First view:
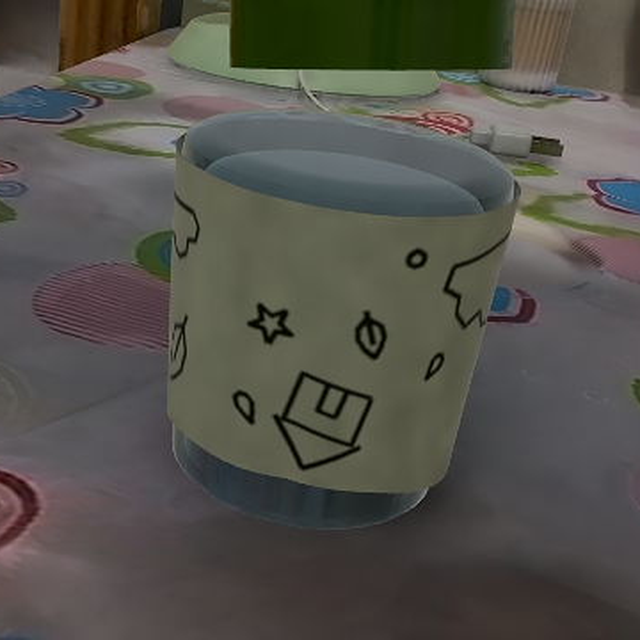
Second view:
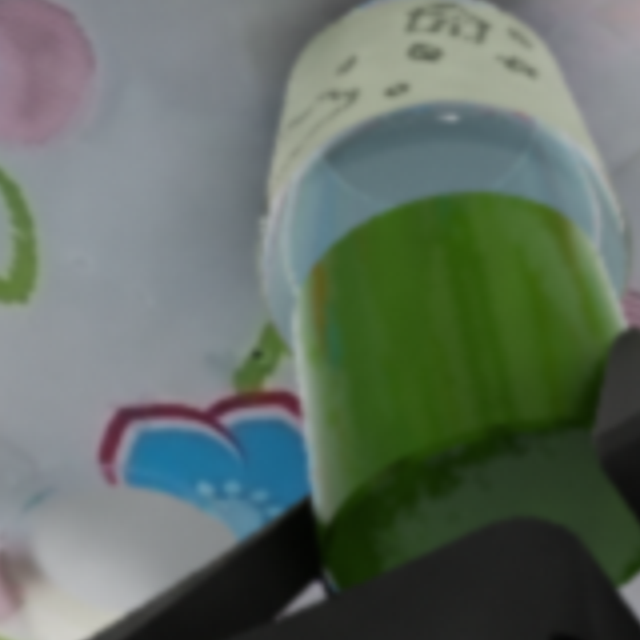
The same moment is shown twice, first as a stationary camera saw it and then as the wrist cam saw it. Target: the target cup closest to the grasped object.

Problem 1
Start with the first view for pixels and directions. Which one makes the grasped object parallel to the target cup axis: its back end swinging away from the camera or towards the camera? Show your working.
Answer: If it were straight, the grasped object would be seen about 81° from end-on
It's seen about 89° from end-on
Its back end leans 89 - 81 = 8° away from the camera, so its leading end points towards the camera
Final answer: Towards
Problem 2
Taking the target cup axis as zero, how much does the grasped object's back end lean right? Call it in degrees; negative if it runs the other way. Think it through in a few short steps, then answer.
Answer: Leading end at [368, 67]
10 mm back along its center line: [370, 11]
If it were straight, that would be at [377, 12]
The difference has a component of 6.9 px left
At about 5.46 px/mm, that's 6.9 / 5.46 = 1.3 mm
Its back end leans asin(1.3 / 10) = 7° that way, so its leading end points right
Final answer: -7
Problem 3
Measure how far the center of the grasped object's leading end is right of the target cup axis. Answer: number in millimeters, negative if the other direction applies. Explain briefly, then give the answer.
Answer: Leading end at [368, 67], target cup at [350, 144]
Gap along the axis ≈ 15.7 mm
Pushed straight on, it lands at [355, 149]
Its miss has a component of 6.2 px right
Scale that way ≈ 5.15 px/mm
Offset = 6.2 / 5.15 = 1.2 mm
Final answer: 1.2
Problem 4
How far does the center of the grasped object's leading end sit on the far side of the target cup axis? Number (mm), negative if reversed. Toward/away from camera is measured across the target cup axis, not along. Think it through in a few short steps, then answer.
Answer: The first view: leading end at [368, 67], target cup at [350, 144]
The second view: leading end at [452, 316], target cup at [447, 281]
Let g be the gap along the axis, d the offset away from the first view's camera, and s the offset to the right in the first view
s ≈ 1.2 mm
In the first view it looks 14.5 mm out along the axis: 0.97 g + 0.23 d = 14.5
In the second view it looks 5.7 mm out along the axis: 0.56 g + 0.78 d - 0.27 s = 5.7
Solving: g = 15.8 mm, d = -3.6 mm
Final answer: -3.6
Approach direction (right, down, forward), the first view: [-0.11, 0.91, 0.40]
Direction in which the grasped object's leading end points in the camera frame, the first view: [0.00, 0.97, 0.26]
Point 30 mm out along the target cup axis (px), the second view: [462, 388]
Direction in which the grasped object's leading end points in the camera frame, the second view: [-0.17, -0.54, 0.82]
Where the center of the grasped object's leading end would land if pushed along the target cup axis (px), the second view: [445, 264]
